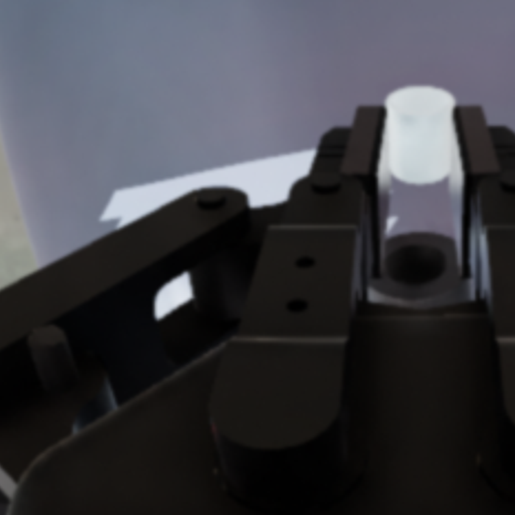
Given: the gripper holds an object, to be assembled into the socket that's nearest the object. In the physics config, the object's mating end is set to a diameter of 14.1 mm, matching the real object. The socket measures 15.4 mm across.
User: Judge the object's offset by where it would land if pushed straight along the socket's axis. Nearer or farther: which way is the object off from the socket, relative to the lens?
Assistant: Farther
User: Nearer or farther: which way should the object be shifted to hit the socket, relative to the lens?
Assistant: Nearer
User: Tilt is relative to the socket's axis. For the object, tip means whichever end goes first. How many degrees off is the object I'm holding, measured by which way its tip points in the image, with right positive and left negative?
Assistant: -4°
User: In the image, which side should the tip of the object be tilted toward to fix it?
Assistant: Right
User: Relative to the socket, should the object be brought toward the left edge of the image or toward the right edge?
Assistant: It should be brought toward the left edge.
